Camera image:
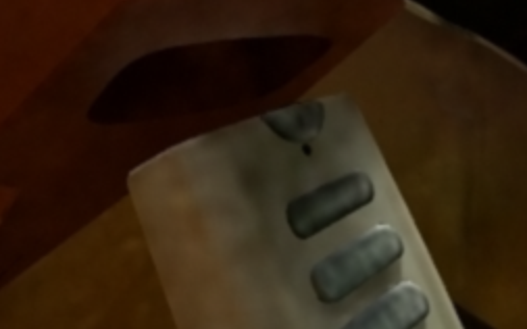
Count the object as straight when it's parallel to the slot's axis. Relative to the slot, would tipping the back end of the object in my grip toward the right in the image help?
Yes

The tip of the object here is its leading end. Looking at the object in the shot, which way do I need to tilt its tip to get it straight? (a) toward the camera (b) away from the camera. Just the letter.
b

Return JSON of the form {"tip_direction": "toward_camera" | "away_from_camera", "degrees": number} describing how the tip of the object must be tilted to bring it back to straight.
{"tip_direction": "away_from_camera", "degrees": 10.5}

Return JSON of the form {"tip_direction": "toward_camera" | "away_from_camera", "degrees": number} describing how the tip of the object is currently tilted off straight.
{"tip_direction": "toward_camera", "degrees": 10.5}
